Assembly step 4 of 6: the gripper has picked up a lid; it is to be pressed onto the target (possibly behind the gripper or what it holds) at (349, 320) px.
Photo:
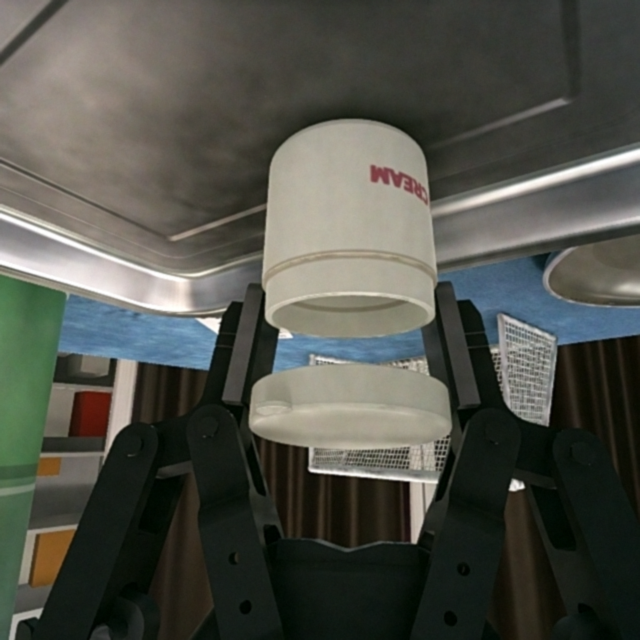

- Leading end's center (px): [348, 395]
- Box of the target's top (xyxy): [265, 292, 435, 338]
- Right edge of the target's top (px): [434, 319]
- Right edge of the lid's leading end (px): [446, 396]
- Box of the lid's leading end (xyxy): [252, 362, 448, 417]
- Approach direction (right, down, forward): [0.01, -0.96, 0.27]
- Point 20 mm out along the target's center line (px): [349, 394]
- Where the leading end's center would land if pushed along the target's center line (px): [347, 327]
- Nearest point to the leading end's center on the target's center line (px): [349, 392]
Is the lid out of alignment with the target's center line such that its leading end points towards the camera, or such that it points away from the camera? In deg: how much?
Away, 10°
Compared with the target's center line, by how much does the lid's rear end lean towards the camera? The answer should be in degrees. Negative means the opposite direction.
10
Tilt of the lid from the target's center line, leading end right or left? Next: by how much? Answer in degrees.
Right, 1°
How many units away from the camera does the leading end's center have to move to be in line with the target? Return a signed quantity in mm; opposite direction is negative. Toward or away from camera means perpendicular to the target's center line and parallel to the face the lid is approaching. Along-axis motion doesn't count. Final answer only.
-8.2
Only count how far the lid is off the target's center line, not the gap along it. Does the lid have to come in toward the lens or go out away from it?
in
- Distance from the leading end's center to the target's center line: 8.2 mm
